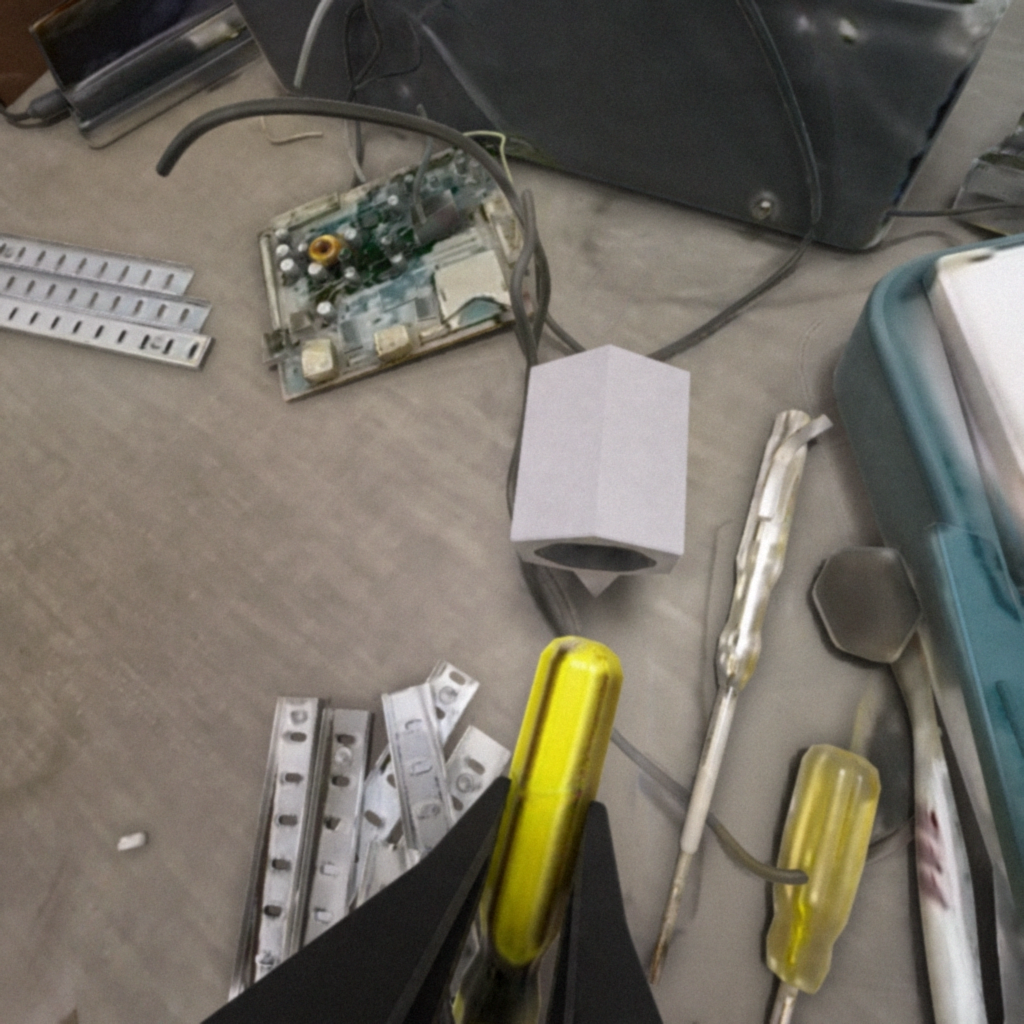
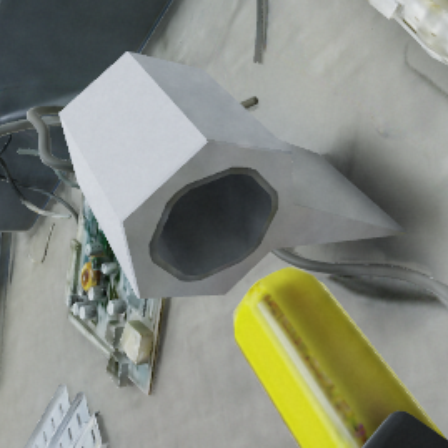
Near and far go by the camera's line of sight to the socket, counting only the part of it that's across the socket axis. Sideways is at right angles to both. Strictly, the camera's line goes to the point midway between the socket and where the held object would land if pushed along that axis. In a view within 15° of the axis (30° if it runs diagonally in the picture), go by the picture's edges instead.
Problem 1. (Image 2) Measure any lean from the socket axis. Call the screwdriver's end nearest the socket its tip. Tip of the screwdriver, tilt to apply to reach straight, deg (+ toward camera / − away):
-14.0°

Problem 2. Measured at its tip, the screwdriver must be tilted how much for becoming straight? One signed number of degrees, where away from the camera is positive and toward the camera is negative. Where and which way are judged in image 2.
+14.0°
